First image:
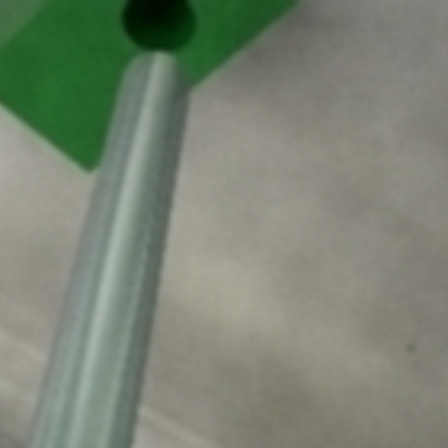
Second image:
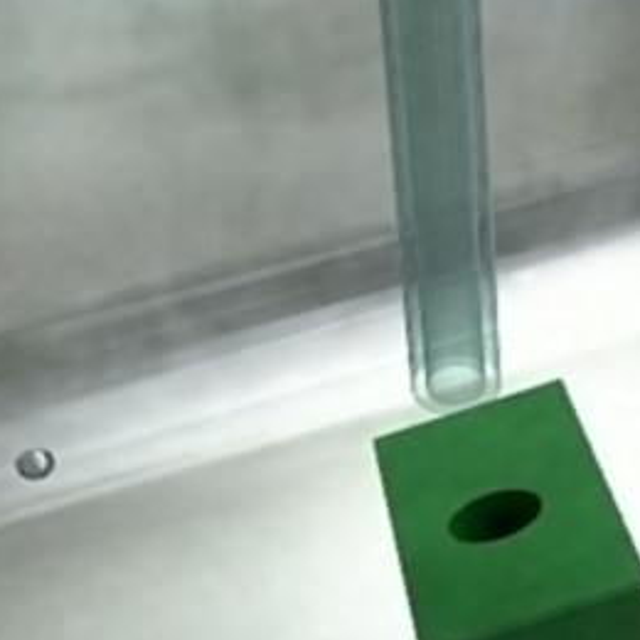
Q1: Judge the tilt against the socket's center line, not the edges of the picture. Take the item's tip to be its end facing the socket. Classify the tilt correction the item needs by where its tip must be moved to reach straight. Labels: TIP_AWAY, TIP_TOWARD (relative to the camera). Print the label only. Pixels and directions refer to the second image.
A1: TIP_TOWARD

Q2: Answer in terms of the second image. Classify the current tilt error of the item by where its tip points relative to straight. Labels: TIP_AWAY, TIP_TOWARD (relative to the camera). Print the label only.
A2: TIP_AWAY

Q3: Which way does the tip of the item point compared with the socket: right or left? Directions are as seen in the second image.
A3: Left

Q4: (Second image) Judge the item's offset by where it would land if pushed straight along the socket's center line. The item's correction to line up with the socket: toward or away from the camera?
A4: Away

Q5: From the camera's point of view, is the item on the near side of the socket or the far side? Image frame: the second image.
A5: The near side.

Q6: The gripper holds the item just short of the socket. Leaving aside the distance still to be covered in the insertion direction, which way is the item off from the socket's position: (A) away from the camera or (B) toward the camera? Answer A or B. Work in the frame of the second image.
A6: B
